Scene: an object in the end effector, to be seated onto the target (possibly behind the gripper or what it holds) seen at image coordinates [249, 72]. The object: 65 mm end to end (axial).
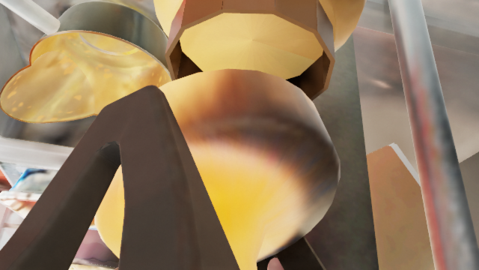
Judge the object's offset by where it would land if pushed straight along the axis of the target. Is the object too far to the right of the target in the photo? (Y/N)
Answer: N
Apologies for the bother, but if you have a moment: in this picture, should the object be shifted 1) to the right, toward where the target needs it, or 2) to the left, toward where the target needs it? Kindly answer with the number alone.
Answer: 1
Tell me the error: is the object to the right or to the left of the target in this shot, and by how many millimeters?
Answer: To the left, 8 millimeters
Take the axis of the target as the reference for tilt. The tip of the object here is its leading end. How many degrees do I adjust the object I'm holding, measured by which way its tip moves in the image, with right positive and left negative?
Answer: 16°
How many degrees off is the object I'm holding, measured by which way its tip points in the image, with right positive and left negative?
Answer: -16°
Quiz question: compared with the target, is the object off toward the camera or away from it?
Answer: Toward it
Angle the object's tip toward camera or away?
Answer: toward
